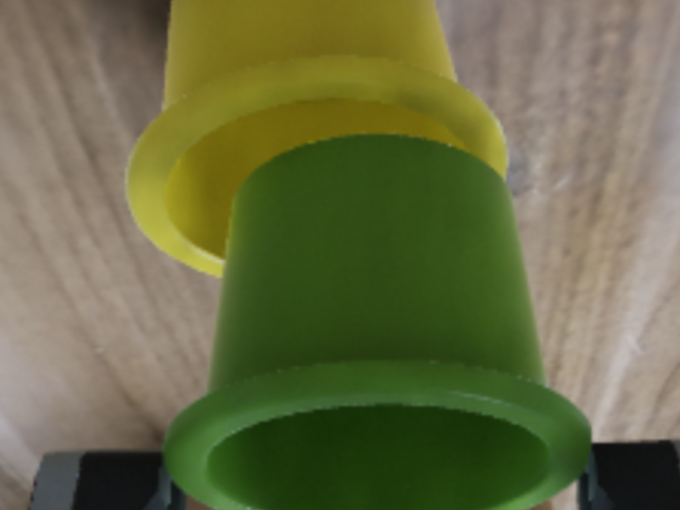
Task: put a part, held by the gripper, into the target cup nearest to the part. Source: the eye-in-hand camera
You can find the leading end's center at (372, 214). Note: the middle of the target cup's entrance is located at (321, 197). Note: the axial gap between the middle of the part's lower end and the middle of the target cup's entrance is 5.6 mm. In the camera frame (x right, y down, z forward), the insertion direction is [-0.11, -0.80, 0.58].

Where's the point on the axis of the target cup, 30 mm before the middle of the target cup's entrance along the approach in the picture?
(340, 393)
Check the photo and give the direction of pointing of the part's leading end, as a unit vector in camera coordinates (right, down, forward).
[-0.02, -0.81, 0.59]
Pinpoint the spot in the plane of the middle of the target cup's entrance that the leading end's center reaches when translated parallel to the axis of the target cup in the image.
(368, 181)
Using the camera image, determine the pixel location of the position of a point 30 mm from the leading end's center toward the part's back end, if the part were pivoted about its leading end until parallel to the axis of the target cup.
(400, 420)
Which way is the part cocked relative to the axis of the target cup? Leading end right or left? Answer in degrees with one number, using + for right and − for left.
5
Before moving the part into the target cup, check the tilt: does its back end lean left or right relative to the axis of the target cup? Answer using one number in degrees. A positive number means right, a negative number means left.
-5
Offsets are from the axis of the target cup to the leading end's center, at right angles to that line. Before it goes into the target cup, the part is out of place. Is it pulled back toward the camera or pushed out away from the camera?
Pulled back
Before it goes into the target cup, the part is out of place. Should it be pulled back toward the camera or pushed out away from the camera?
Pushed out
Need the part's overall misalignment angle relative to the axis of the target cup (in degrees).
5 degrees
